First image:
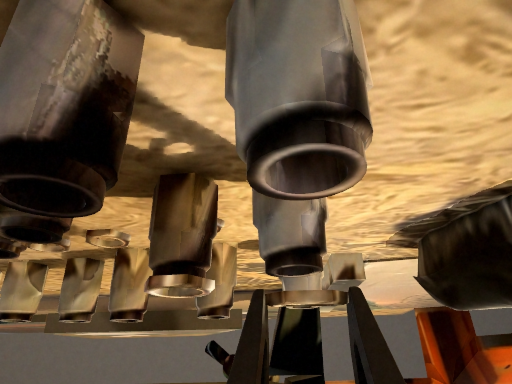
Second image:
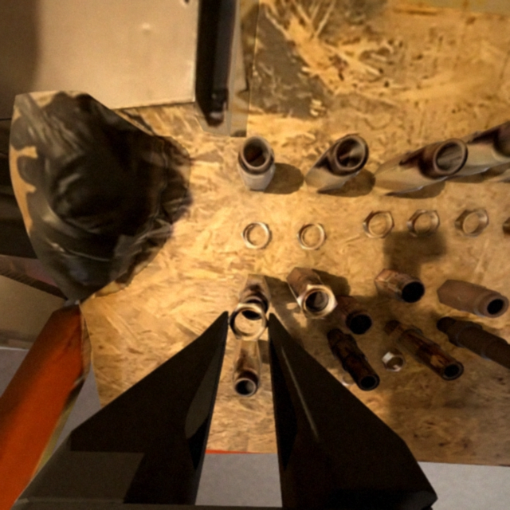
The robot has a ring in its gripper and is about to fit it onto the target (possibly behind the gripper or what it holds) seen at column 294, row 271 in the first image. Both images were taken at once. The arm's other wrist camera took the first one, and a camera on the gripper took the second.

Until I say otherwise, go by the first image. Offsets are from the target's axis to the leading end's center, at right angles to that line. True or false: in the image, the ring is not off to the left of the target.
True
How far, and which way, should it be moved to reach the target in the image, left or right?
3.6 mm left
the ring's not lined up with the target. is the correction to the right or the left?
to the left
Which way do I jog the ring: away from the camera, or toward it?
away
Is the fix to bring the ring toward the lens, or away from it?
Away from the lens, 4.7 mm.
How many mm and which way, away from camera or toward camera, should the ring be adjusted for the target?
4.7 mm away from the camera.
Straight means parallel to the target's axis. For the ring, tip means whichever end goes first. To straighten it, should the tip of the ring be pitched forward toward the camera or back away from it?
The tip should be pitched back away from the camera.
